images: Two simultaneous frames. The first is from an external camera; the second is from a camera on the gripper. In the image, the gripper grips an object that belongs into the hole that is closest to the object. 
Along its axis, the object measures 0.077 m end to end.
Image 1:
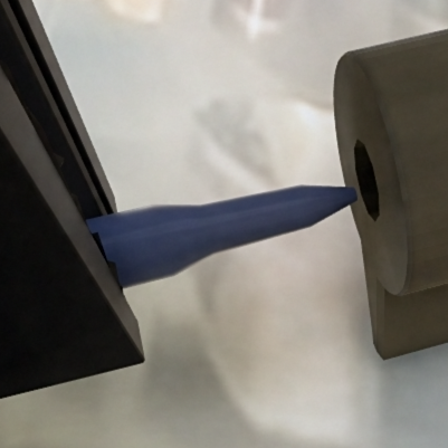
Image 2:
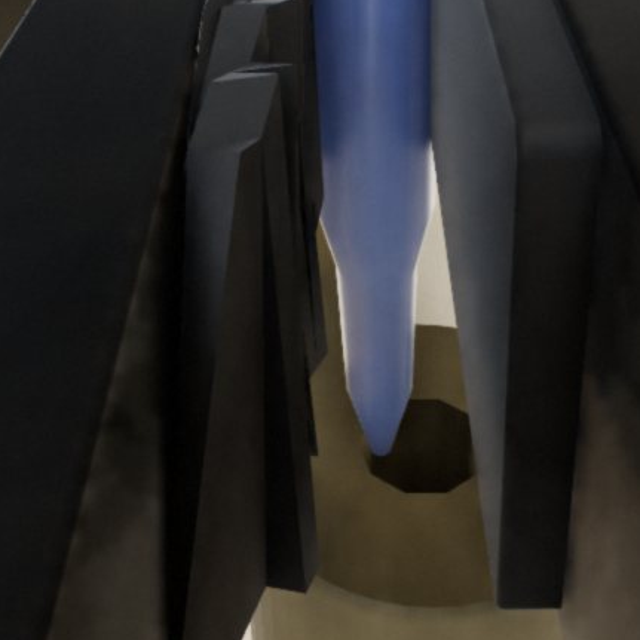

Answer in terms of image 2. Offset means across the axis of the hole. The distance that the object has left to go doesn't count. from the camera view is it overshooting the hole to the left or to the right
to the left

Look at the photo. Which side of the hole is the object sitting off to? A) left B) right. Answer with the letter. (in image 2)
A

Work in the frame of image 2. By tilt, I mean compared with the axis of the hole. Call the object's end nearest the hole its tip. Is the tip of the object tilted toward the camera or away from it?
away

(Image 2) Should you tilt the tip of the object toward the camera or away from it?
toward

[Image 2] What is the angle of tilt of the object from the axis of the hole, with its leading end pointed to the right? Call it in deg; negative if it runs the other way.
+1

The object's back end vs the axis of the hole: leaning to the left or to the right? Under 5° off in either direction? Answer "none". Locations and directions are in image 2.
none

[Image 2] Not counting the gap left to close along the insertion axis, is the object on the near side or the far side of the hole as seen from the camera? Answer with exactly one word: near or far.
near

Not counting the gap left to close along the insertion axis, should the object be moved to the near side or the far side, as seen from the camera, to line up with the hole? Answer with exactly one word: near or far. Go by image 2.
far

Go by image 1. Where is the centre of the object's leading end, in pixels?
[355, 194]

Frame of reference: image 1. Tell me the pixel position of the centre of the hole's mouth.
[366, 180]

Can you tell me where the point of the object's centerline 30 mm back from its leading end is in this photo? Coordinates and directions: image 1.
[143, 245]

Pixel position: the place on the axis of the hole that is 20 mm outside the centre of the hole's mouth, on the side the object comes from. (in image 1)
[236, 213]

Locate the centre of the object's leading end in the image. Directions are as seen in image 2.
[381, 447]

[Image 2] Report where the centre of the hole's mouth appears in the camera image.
[422, 443]

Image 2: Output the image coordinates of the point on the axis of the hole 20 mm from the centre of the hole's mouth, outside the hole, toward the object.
[425, 274]

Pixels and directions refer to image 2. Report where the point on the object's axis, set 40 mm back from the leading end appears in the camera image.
[371, 70]

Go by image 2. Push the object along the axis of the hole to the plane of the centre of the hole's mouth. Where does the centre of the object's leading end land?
[381, 473]

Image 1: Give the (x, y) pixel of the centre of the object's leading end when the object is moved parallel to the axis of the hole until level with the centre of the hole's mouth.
[376, 188]

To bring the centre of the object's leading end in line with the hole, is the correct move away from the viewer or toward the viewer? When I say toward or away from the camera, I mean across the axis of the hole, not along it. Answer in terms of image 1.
away

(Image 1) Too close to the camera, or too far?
Too close.

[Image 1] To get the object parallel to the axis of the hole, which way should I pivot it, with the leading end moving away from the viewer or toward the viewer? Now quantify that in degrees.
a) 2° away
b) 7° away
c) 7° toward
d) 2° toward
d

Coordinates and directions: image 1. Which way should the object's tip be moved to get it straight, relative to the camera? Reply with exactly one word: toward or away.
toward

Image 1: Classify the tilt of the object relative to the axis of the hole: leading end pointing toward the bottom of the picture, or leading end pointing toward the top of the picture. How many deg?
0°
